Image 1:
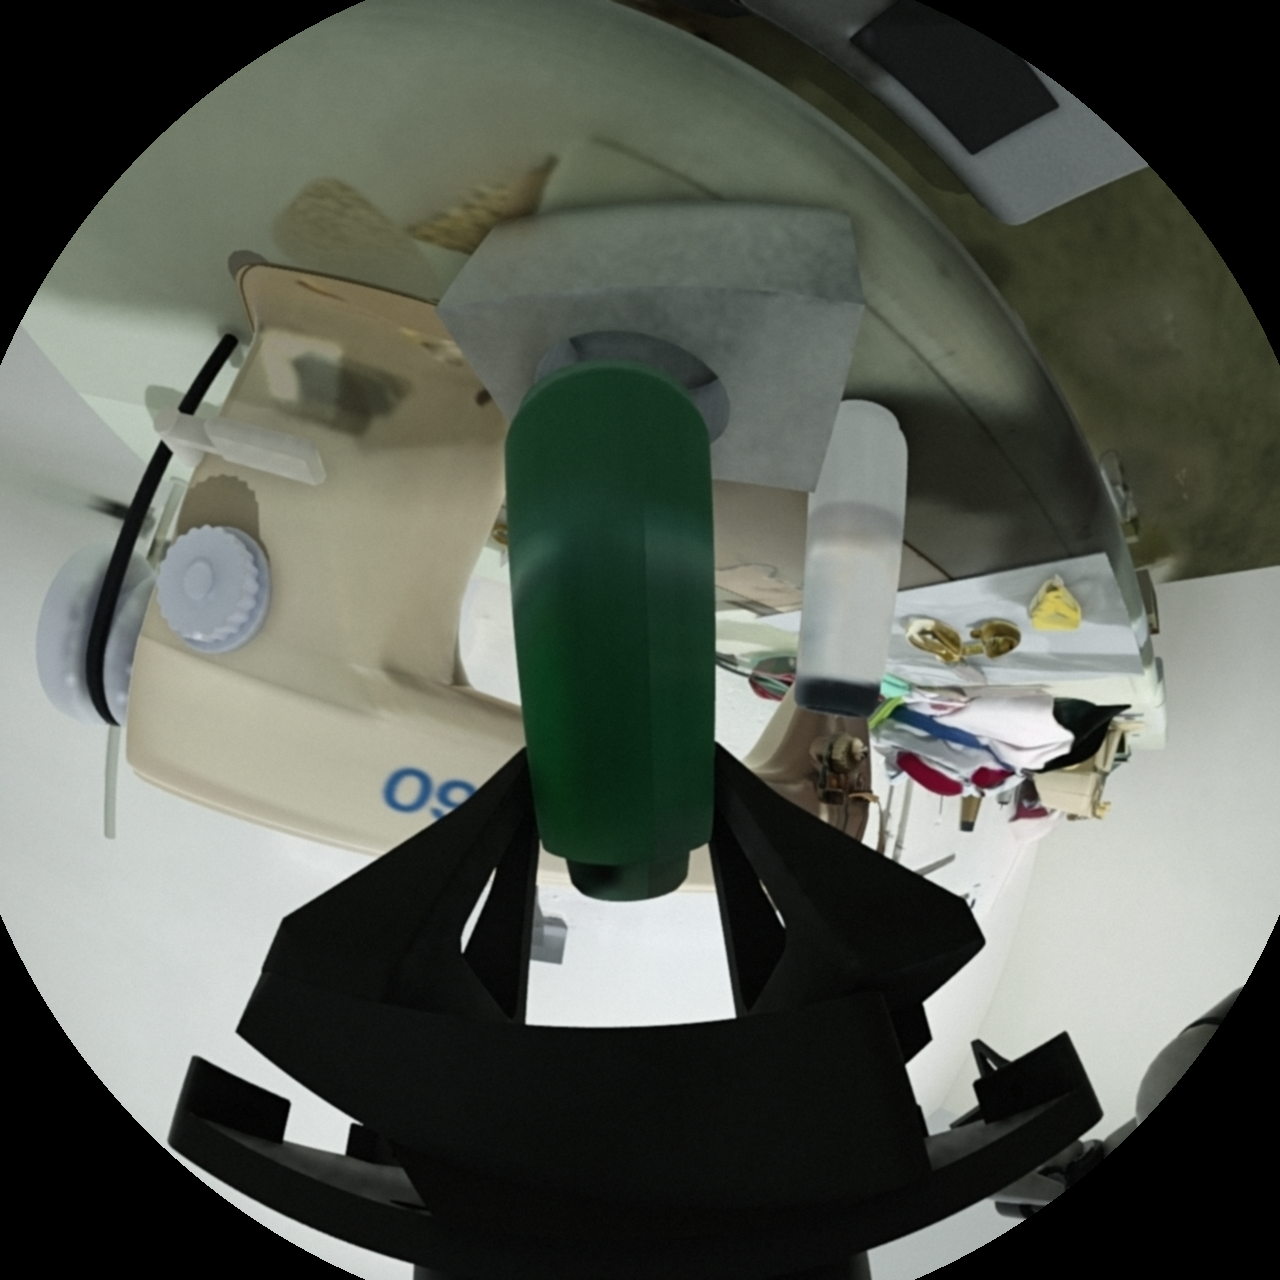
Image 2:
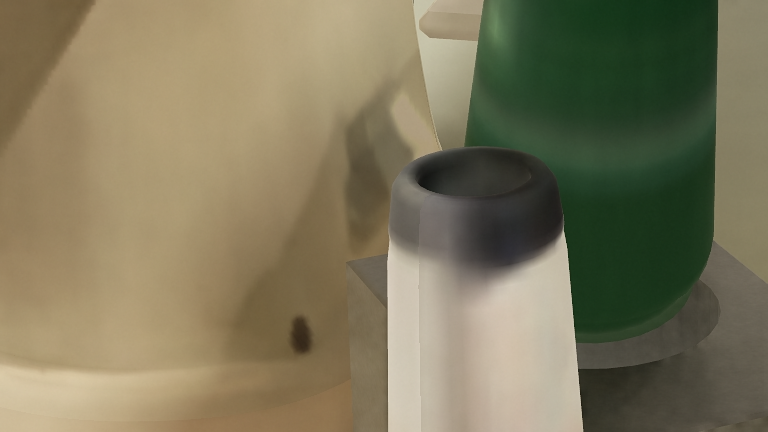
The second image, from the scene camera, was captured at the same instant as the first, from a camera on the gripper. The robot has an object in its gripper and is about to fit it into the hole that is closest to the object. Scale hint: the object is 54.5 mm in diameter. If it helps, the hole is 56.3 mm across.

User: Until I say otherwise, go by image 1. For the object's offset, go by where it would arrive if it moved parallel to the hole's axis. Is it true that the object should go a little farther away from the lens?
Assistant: No

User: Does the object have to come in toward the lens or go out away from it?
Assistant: in

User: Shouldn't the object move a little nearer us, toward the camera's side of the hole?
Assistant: Yes

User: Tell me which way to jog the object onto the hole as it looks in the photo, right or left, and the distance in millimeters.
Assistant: Right, 5 millimeters

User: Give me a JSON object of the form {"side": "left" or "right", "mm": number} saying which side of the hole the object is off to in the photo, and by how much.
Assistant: {"side": "left", "mm": 5}

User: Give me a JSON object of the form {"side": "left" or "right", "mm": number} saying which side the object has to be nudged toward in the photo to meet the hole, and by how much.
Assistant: {"side": "right", "mm": 5}

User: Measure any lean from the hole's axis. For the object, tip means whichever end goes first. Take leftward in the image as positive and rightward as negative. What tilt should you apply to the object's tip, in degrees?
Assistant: -15°
